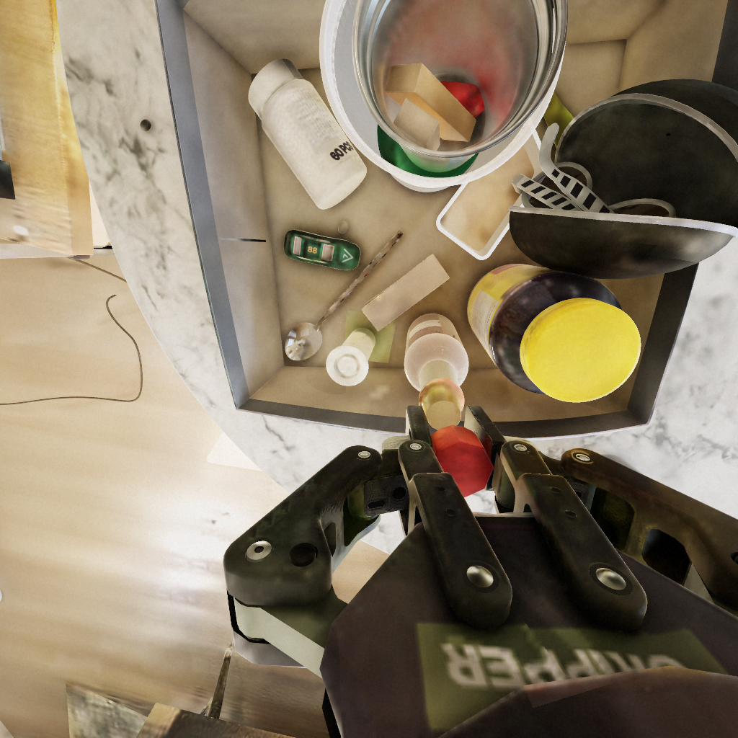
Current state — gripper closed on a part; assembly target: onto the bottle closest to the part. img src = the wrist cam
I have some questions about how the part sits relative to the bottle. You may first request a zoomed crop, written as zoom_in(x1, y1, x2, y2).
zoom_in(380, 350, 540, 510)
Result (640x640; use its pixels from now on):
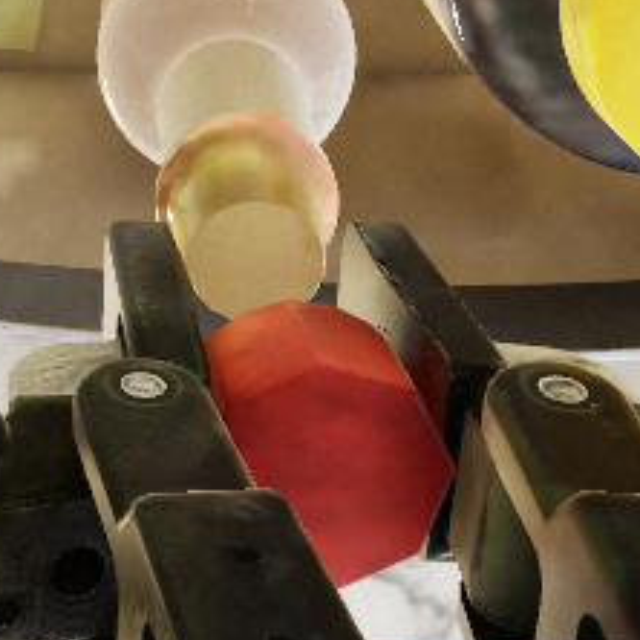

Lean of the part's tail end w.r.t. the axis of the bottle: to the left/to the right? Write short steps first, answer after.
Leading end at [292, 405]
10 mm back along its center line: [315, 455]
If it were straight, that would be at [302, 462]
The difference has a component of 14.0 px to the right
At about 10.54 px/mm, that's 14.0 / 10.54 = 1.3 mm
Its tail end leans asin(1.3 / 10) = 7° that way, so its leading end points to the left
Answer: right

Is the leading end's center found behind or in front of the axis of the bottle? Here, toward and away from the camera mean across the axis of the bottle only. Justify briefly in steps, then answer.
Leading end at [292, 405], bottle at [255, 262]
Gap along the axis ≈ 42.0 mm
Pushed straight on, it lands at [262, 230]
Its miss has a component of 30.9 px toward the viewer
Scale that way ≈ 6.83 px/mm
Offset = 30.9 / 6.83 = 4.5 mm
Answer: in front

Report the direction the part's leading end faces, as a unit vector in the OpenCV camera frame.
[0.01, -0.26, 0.97]
